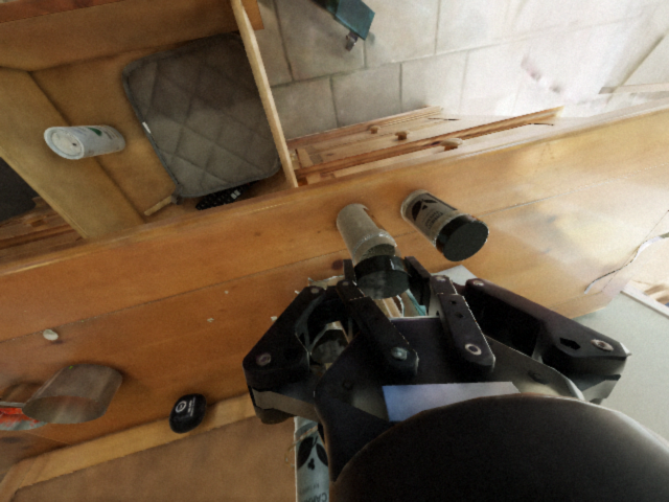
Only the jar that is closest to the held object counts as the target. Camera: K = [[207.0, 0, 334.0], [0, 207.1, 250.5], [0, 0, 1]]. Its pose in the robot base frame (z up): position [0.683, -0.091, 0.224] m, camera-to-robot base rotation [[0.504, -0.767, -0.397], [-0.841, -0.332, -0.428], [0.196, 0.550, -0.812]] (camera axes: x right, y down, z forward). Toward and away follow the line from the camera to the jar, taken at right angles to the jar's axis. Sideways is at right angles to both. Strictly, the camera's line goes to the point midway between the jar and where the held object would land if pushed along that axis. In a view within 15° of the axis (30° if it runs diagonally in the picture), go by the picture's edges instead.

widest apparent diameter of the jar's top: 46 px
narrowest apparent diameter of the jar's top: 33 px
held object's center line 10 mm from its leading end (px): (381, 283)
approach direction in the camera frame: [-0.20, -0.55, 0.81]
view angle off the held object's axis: 58°
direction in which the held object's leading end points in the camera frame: [-0.02, -0.78, 0.63]
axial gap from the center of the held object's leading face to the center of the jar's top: 20.7 mm
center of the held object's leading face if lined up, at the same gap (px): (389, 277)
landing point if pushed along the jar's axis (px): (370, 256)

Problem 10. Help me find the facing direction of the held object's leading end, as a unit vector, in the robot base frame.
[0.33, 0.01, -0.94]

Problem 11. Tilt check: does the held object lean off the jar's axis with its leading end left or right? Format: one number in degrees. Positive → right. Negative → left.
17

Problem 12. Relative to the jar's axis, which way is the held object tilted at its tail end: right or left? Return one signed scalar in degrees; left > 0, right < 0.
17

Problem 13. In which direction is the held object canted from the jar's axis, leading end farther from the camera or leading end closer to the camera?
closer

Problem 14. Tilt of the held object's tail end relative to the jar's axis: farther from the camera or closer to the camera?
farther

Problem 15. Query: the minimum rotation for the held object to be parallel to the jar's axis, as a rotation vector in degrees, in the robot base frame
[0, 19, 0]

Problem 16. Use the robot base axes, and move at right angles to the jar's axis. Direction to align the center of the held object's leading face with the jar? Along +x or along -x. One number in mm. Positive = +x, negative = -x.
-1.1

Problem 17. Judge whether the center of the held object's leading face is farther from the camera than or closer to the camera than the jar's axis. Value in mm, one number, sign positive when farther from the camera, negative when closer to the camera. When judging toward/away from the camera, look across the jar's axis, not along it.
-10.6

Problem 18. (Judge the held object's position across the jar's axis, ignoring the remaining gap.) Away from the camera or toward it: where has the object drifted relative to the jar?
Toward it
